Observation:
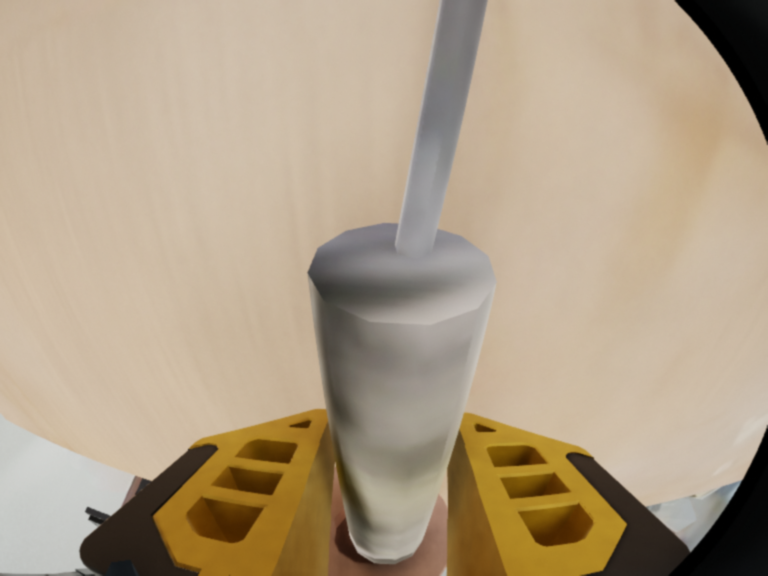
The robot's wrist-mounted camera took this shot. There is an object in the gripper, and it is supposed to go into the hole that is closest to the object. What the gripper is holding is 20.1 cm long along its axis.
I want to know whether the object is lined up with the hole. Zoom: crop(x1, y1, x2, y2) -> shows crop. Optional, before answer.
crop(220, 346, 450, 576)
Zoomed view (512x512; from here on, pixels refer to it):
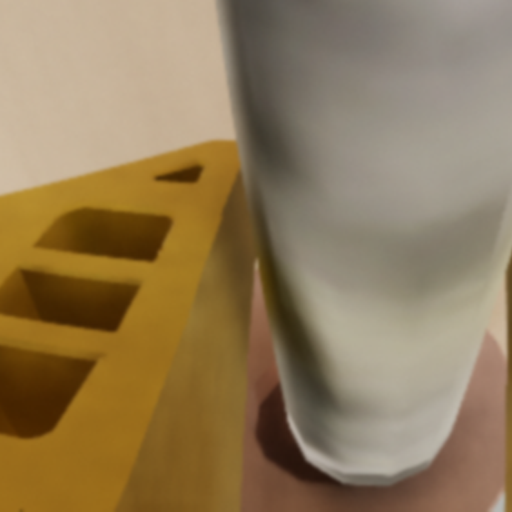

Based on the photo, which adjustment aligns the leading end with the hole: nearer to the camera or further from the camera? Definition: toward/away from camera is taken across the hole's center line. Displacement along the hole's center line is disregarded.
further

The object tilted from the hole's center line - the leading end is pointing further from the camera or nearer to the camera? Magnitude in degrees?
1° further
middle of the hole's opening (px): (331, 410)
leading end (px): (370, 413)
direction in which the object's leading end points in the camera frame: [-0.03, 0.81, 0.58]
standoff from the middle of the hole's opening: 2.2 mm
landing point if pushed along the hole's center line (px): (370, 417)
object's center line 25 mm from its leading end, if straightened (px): (375, 358)
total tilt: 1°
